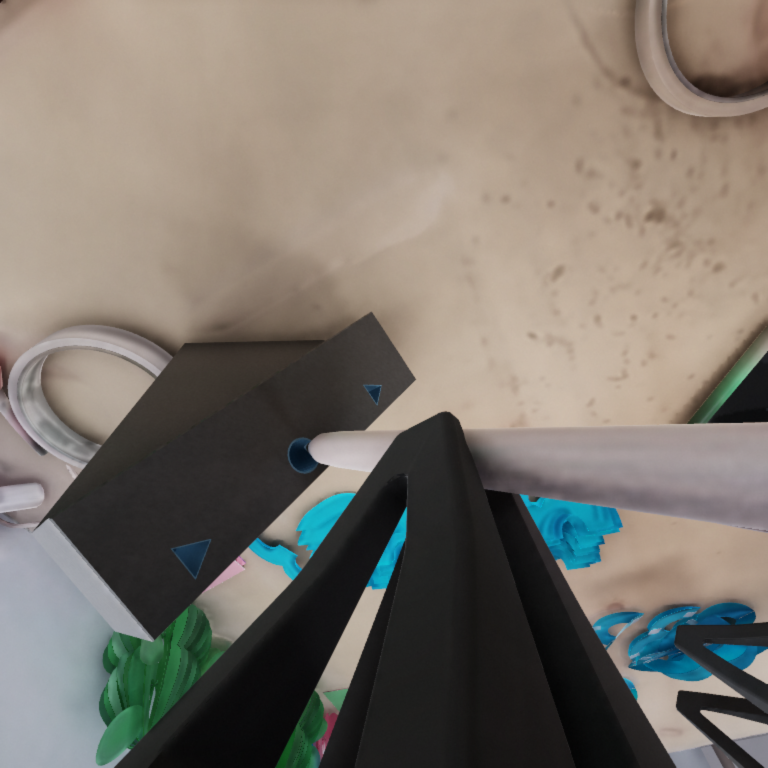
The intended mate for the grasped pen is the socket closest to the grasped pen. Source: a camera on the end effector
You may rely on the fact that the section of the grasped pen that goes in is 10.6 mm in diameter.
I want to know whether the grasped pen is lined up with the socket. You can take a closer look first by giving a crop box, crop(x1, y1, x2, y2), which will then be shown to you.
crop(240, 390, 370, 520)
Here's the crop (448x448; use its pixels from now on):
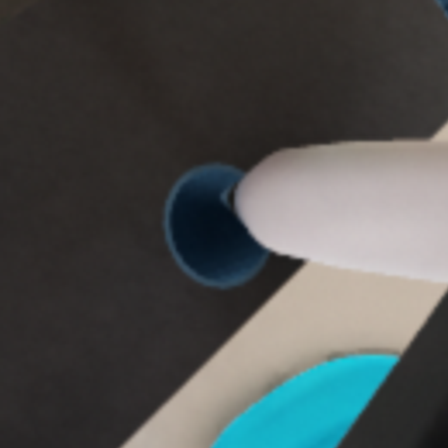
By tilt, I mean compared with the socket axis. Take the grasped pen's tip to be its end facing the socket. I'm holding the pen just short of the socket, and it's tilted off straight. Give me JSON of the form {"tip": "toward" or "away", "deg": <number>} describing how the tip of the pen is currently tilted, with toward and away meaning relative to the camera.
{"tip": "away", "deg": 15}
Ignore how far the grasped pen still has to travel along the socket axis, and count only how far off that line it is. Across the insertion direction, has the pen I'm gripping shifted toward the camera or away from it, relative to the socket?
It has shifted away from the camera.
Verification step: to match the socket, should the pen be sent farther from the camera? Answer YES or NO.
NO
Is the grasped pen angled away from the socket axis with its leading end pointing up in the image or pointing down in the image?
Up
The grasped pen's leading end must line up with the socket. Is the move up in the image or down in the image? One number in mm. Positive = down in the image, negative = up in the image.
2
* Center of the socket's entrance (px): (220, 224)
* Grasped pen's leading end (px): (226, 196)
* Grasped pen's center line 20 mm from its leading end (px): (306, 201)
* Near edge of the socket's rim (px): (173, 244)
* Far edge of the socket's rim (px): (264, 206)
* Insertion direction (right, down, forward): [-0.66, 0.33, 0.68]
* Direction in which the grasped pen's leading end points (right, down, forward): [-0.52, 0.10, 0.85]
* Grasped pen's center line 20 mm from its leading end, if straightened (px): (341, 147)
